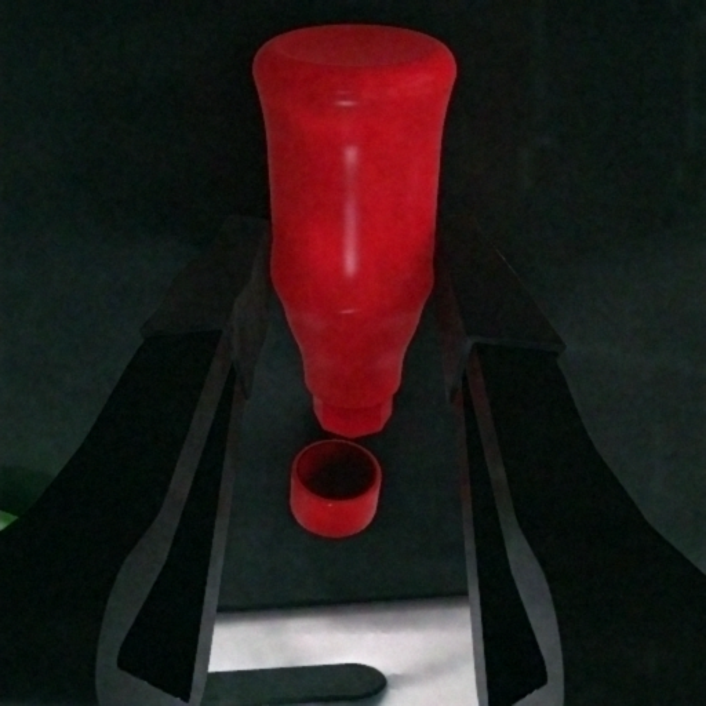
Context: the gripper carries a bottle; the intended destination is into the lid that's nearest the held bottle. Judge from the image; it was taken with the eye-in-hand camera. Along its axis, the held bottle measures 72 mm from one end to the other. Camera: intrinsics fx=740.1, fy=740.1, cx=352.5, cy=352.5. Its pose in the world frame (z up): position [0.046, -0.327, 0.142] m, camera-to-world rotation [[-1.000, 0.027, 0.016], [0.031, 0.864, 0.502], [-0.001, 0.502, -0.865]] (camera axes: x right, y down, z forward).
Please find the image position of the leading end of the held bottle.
(352, 412)
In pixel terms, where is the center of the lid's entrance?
(336, 469)
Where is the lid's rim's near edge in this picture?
(333, 498)
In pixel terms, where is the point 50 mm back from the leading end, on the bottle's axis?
(354, 181)
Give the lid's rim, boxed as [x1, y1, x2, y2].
[299, 442, 374, 498]
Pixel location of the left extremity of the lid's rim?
(298, 465)
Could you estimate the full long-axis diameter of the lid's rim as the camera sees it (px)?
76 px
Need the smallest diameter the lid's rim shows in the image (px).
55 px
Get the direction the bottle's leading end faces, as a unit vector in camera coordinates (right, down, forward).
[0.00, 0.81, 0.59]
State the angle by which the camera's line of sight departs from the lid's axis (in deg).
43.9°
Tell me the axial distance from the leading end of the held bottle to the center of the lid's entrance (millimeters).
21 mm
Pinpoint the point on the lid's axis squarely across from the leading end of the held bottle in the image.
(344, 398)
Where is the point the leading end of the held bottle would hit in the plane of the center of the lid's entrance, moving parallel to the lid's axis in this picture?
(344, 483)
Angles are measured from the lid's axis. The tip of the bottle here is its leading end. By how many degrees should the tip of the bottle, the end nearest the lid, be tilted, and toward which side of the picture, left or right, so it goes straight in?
4.9° to the left
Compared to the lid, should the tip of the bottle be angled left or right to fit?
Left.
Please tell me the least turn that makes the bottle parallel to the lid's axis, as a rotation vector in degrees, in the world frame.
[-1, 0, -5]
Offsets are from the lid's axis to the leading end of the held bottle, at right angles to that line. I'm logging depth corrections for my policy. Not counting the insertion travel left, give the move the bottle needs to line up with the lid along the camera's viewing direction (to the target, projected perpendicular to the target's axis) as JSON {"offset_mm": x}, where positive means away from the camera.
{"offset_mm": 4}
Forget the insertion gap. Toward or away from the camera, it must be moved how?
Away from the camera
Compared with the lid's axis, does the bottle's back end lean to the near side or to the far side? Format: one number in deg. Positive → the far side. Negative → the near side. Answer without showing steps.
0.6
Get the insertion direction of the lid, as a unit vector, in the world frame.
[0.12, 0.99, -0.12]
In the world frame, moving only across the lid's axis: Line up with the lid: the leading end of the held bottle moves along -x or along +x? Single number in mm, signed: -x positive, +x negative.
-2
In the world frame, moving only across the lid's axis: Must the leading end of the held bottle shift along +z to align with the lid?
no
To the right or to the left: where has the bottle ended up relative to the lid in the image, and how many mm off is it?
To the right, 2 mm
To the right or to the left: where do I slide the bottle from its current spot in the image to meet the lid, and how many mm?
To the left, 2 mm
